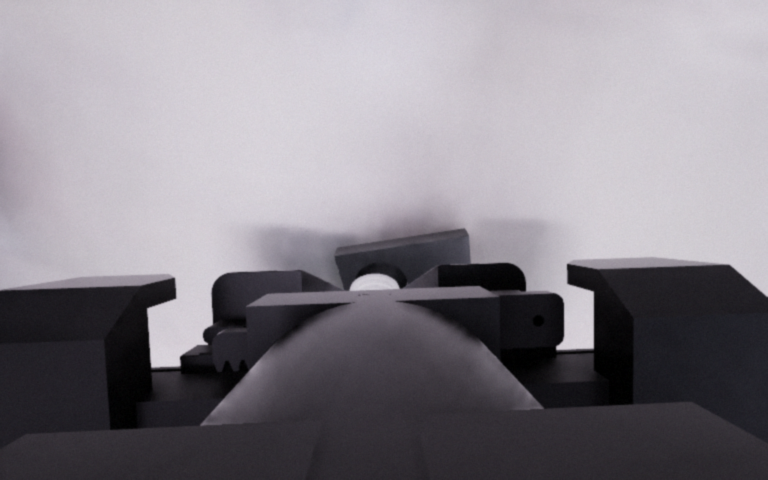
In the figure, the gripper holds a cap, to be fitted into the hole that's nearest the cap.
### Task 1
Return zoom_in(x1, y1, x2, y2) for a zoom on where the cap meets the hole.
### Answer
zoom_in(320, 210, 450, 340)
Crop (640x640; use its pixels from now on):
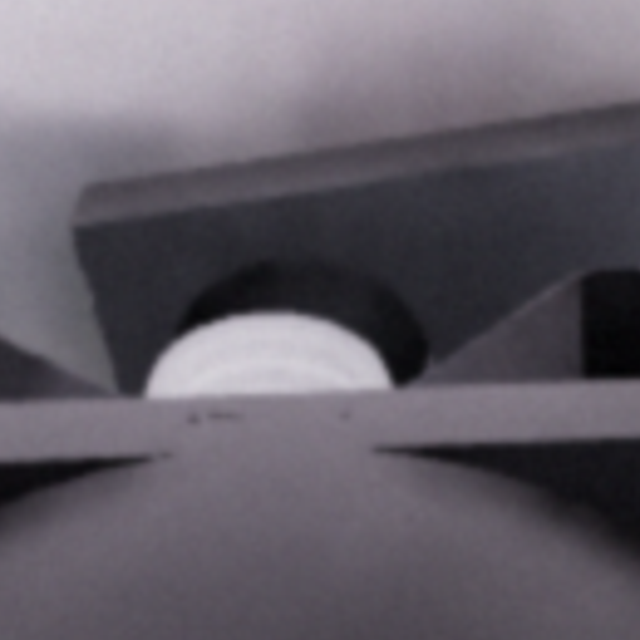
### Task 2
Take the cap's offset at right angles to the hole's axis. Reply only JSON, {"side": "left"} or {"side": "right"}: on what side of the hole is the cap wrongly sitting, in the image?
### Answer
{"side": "left"}
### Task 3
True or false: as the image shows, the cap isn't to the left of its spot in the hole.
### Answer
False
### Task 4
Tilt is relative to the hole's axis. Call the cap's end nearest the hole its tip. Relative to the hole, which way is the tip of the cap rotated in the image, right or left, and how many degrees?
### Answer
Left, 6 degrees
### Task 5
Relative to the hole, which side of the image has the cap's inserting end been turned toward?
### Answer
Left
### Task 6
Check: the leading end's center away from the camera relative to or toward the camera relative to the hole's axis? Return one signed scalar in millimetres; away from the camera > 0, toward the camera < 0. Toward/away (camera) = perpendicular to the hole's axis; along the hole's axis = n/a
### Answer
+0.5
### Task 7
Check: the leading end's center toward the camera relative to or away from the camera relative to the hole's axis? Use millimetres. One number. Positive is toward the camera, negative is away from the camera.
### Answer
-0.5
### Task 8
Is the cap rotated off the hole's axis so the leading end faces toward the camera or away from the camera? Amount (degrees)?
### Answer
Toward, 14°
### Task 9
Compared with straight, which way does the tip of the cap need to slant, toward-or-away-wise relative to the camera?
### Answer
Away from the camera
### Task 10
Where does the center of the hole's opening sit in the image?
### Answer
(300, 372)
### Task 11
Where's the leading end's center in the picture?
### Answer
(269, 394)
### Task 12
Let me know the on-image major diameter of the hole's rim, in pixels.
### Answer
261 px
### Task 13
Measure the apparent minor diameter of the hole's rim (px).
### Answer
219 px
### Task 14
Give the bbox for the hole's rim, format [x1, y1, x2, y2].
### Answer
[170, 257, 431, 477]
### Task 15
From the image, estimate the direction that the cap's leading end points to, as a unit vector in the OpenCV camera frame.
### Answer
[-0.04, -0.63, 0.77]
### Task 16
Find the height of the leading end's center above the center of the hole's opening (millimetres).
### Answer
4.7 mm
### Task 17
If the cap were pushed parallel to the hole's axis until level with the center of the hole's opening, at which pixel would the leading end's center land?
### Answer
(272, 372)
